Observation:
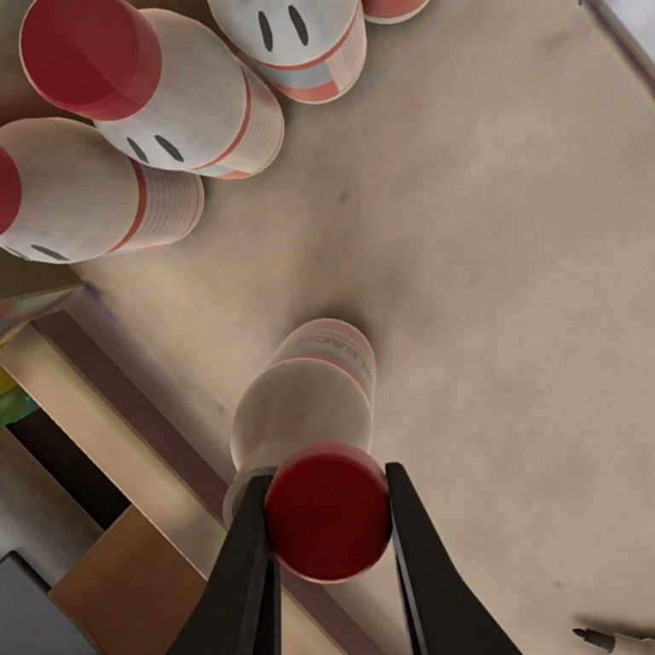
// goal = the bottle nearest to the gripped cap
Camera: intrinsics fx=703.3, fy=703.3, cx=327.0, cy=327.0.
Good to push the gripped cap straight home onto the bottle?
No. Swing the gripped cap's rear end 10.2° away from the camera, pivoting on its leading end. Shift the gripped cap 11.1 mm left and 8.5 mm away from the camera. Then slide it straight on.
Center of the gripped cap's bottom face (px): [330, 501]
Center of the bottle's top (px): [271, 513]
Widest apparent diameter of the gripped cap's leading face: 124 px
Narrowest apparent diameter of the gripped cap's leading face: 121 px
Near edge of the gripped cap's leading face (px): [347, 442]
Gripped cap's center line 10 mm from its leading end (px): [328, 514]
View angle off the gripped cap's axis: 13.9°
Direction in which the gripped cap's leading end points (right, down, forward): [0.04, 0.00, 1.00]
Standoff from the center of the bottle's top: 4.5 mm
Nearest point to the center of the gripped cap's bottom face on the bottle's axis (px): [267, 522]
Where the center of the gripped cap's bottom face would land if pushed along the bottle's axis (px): [331, 492]
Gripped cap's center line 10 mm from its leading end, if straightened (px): [325, 522]
